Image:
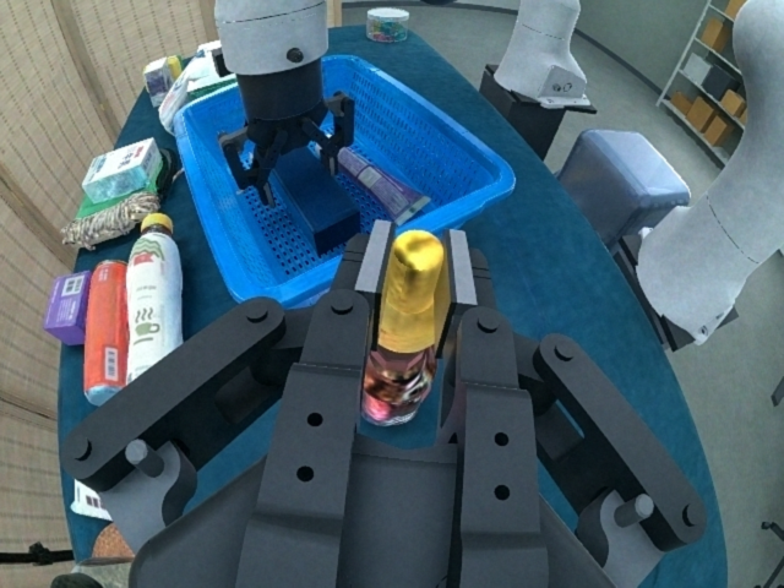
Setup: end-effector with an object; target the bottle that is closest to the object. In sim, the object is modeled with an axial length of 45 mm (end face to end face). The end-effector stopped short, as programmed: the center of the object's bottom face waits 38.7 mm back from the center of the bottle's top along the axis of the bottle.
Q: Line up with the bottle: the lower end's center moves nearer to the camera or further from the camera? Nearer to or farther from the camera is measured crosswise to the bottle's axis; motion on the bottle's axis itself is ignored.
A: further
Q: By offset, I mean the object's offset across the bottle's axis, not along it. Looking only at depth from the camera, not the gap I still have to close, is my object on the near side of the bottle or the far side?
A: It's on the near side.
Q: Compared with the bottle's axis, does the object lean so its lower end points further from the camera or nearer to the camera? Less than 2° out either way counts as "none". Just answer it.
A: none
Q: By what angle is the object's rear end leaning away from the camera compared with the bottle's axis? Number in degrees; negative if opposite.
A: 0
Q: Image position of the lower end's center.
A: (404, 313)
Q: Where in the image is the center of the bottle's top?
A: (398, 337)
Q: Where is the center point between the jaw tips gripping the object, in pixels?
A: (415, 260)
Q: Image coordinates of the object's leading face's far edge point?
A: (411, 278)
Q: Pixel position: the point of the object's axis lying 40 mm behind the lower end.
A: (416, 258)
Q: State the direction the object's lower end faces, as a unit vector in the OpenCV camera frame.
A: [-0.06, 0.48, 0.87]
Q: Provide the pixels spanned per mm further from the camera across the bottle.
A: 1.8
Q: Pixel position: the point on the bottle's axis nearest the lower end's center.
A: (405, 303)
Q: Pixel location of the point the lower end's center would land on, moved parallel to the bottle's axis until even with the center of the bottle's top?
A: (397, 346)
